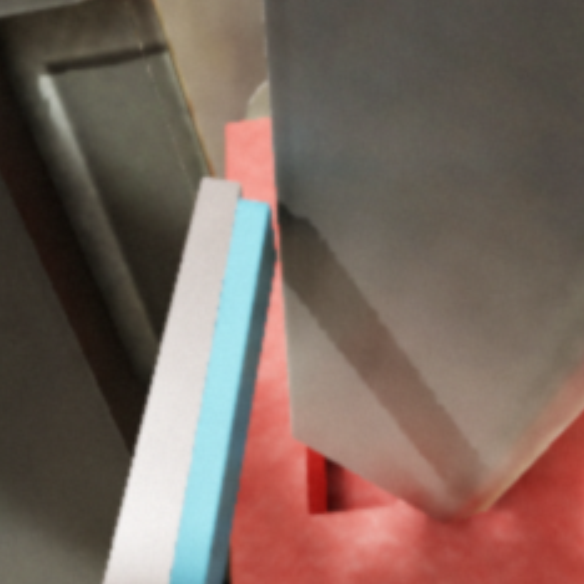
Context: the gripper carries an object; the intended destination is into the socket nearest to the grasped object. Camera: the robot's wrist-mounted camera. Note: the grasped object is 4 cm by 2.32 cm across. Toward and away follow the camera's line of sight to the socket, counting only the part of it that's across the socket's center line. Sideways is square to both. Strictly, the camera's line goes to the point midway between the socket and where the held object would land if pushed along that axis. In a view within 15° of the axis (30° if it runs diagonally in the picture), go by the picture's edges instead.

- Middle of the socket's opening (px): (405, 446)
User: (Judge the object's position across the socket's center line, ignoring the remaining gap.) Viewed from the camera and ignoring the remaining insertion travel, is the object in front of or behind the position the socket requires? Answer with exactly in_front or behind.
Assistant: in_front
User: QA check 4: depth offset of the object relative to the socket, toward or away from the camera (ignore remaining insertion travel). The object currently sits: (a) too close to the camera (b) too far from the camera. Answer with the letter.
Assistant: a
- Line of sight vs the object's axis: 13°
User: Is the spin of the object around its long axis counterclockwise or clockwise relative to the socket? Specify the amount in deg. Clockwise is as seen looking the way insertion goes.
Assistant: 34° clockwise
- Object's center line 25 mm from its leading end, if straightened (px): (387, 395)
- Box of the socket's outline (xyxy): [305, 382, 507, 515]
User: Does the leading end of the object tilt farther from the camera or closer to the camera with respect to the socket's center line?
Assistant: Farther
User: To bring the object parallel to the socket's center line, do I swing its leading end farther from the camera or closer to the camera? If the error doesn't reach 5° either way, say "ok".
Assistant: Closer
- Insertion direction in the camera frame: [0.14, 0.37, 0.92]
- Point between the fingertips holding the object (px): (471, 256)
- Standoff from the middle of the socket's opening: 9.2 mm
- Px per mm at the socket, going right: 5.0
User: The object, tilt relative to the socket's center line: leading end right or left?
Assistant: Left
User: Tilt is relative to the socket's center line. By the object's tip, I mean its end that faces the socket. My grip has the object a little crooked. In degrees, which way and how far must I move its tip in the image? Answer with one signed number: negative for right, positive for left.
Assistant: -10°
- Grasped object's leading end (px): (410, 438)
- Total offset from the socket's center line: 2.9 mm
